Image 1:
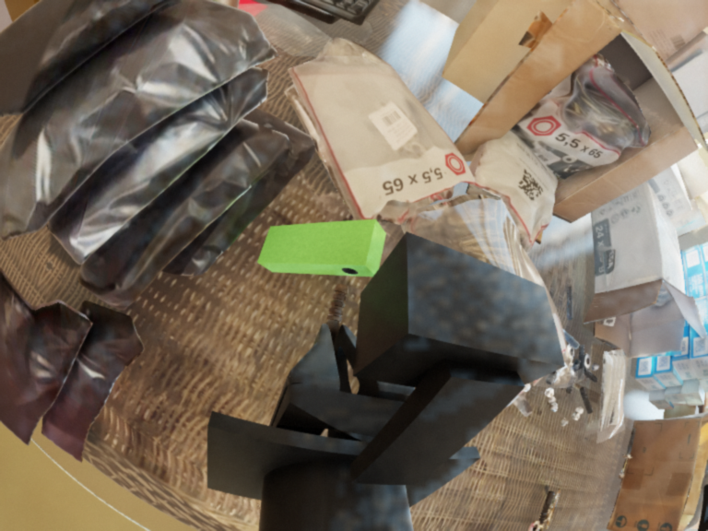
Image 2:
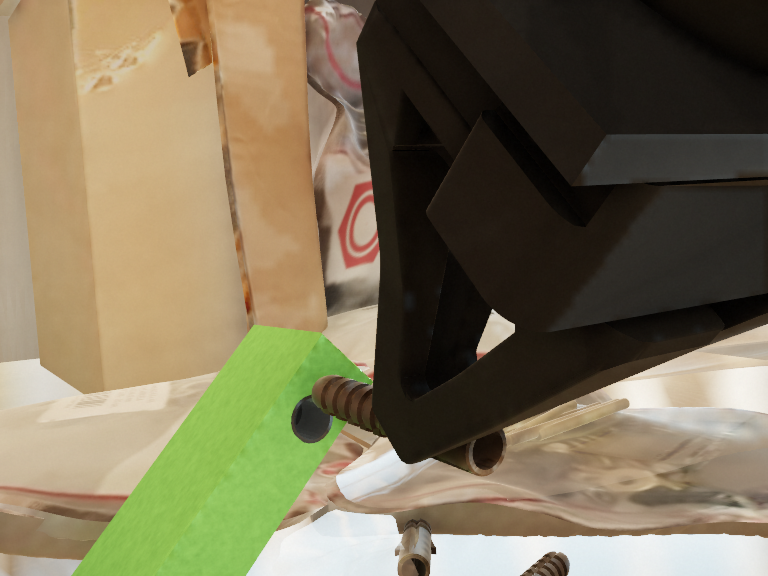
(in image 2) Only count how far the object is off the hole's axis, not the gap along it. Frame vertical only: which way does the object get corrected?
Toward the bottom

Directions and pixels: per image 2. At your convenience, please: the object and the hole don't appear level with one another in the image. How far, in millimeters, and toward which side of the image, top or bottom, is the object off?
Toward the top, 6.7 mm

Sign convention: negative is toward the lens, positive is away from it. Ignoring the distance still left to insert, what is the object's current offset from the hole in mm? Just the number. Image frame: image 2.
-7.2

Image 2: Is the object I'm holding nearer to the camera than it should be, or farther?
It's nearer than it should be.

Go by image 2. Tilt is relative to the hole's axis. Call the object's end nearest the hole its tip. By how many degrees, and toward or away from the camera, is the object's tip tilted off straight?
3.1 degrees, toward the camera.

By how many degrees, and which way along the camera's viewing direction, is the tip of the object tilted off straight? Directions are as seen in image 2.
3.1° toward the camera

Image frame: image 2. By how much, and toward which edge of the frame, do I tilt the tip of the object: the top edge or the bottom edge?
4.4° toward the bottom edge

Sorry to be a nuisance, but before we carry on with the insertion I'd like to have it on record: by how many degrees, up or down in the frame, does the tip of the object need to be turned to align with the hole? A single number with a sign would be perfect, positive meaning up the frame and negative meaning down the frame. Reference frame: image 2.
-4.4°
